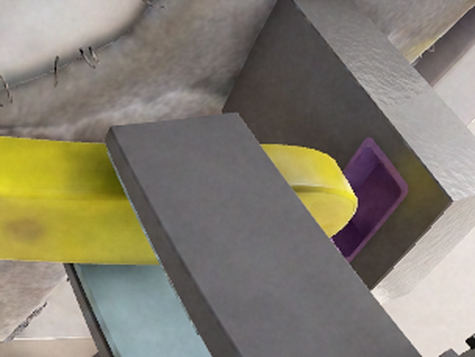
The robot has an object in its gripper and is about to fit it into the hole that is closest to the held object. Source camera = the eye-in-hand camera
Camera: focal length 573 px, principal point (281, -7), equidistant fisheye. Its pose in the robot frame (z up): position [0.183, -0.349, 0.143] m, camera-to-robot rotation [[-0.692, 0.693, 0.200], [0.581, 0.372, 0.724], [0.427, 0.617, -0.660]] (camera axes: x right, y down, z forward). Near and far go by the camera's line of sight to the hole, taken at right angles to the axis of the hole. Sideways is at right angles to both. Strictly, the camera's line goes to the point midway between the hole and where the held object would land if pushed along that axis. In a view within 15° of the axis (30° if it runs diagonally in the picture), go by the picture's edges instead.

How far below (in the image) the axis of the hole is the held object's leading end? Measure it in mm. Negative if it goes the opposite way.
-1.2

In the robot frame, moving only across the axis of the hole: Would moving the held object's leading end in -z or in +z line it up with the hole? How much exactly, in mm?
-z, 2.2 mm

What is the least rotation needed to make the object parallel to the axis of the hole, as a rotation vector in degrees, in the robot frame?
[-5, -2, 4]

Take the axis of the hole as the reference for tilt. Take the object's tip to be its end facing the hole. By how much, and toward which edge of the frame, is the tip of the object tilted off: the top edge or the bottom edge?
6° toward the bottom edge

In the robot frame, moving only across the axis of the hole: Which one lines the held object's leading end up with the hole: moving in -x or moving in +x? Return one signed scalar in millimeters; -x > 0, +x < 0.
-6.4

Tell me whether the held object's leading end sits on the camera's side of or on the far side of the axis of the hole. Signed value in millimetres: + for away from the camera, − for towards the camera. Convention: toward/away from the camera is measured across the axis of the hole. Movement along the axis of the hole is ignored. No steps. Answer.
-7.1

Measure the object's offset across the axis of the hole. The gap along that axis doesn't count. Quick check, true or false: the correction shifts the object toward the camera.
False
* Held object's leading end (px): (338, 203)
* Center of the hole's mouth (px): (356, 204)
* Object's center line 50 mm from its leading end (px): (168, 207)
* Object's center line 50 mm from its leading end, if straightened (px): (170, 231)
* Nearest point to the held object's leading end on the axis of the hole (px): (323, 211)
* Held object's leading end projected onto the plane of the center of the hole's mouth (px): (372, 196)
